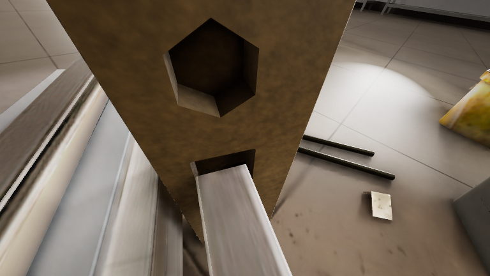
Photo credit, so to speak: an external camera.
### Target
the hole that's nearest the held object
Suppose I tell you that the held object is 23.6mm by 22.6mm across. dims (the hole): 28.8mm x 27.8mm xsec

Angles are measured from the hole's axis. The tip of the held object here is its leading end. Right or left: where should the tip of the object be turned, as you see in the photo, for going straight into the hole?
right
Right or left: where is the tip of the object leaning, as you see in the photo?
left
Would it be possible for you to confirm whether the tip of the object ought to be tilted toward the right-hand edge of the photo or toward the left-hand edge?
It ought to be tilted toward the right-hand edge.
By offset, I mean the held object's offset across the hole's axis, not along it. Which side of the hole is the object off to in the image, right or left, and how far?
Left, 3 mm
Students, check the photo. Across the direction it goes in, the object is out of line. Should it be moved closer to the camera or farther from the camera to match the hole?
Closer
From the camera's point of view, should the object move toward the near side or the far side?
Toward the near side.
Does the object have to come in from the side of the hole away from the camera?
Yes
